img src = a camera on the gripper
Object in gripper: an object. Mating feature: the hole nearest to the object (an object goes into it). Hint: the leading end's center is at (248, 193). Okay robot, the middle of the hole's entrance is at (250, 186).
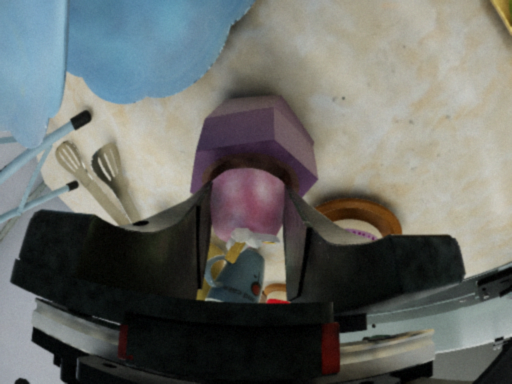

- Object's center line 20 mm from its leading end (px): (246, 218)
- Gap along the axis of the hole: 6 mm
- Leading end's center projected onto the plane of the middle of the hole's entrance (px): (248, 186)
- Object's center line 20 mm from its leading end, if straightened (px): (246, 219)
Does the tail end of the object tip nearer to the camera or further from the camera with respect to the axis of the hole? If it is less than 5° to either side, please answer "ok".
ok
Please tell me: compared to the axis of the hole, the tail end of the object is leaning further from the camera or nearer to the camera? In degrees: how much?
3° nearer
